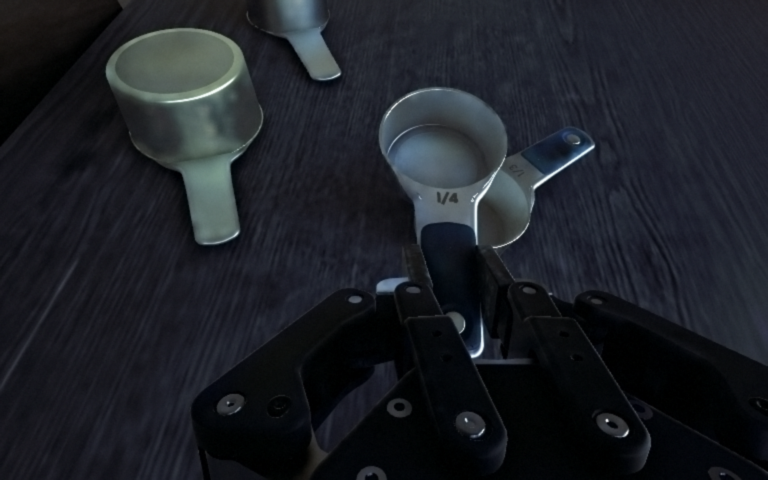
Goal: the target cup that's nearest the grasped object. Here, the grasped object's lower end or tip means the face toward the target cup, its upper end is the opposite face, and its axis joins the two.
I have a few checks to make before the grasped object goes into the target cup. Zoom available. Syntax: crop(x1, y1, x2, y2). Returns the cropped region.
crop(260, 50, 590, 380)
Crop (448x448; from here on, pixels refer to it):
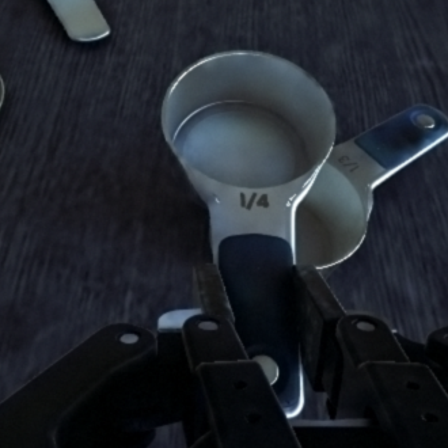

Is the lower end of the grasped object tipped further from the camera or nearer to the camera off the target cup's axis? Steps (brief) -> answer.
If it were straight, the grasped object would be seen about 46° from end-on
It's seen about 35° from end-on
Its upper end leans 46 - 35 = 11° nearer to the camera, so its lower end points further from the camera
So: further

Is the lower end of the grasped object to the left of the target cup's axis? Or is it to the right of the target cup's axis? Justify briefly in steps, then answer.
Lower end at (238, 157), target cup at (289, 202)
Gap along the axis ≈ 18.4 mm
Pushed straight in, it lands at (230, 188)
Its miss has a component of 60.1 px to the left
Scale that way ≈ 2.43 px/mm
Offset = 60.1 / 2.43 = 24.7 mm
So: left
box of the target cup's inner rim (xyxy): [214, 147, 363, 265]
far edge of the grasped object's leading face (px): (258, 105)
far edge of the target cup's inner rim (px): (304, 151)
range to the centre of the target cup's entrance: 23.2 cm
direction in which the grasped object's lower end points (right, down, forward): [-0.02, 0.41, 0.91]
